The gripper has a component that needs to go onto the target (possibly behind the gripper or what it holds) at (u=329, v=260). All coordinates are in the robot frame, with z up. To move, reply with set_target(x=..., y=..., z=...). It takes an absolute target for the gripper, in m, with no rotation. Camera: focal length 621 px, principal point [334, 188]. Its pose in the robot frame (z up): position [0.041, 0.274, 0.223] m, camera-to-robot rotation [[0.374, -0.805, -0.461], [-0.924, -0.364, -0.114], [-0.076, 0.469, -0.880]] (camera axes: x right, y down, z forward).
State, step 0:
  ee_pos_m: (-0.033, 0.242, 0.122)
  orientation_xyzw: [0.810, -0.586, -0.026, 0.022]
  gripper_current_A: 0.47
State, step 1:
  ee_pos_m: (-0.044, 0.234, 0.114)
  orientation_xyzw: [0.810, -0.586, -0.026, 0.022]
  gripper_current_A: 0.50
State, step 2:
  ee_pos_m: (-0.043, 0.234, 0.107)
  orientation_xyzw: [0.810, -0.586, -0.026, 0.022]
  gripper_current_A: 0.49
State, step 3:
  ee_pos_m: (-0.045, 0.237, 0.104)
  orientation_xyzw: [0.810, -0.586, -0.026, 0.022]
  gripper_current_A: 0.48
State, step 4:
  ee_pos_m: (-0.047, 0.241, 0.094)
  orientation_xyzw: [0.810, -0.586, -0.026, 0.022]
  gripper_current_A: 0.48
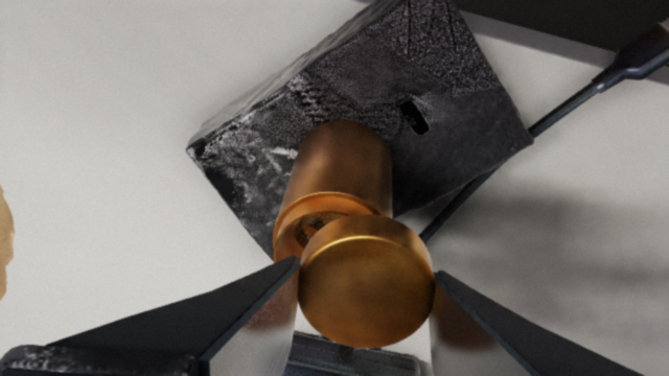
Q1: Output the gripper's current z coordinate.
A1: 0.094
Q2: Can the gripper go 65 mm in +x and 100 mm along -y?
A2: set_target(x=0.018, y=0.141, z=0.094)
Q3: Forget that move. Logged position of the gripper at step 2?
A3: (-0.043, 0.234, 0.107)
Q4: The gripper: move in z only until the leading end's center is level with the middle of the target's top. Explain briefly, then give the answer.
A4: Now at (-0.047, 0.241, 0.094)
Move by (0.000, 0.000, -0.007)
x: -0.047 + 0.000 = -0.047
y: 0.241 + 0.000 = 0.241
z: 0.094 - 0.007 = 0.087
=> set_target(x=-0.047, y=0.241, z=0.087)
